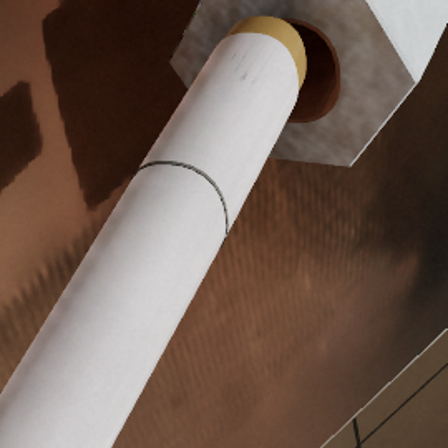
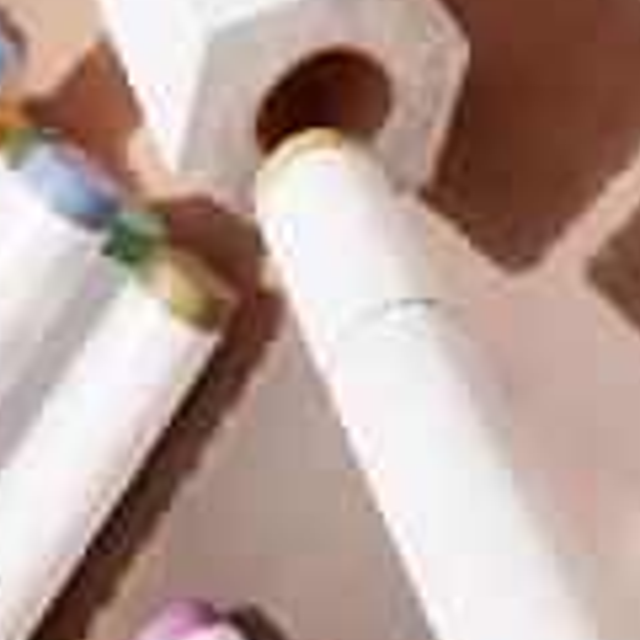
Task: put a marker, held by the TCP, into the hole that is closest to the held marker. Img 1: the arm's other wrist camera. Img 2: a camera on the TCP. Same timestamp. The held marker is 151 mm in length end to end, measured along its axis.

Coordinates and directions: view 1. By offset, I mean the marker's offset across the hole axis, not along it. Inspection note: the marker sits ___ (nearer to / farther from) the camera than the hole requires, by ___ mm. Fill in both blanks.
Nearer to, 5 mm
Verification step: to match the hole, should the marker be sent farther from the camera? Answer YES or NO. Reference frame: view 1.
YES
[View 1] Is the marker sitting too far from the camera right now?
No
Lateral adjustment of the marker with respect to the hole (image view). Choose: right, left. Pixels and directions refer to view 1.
Right
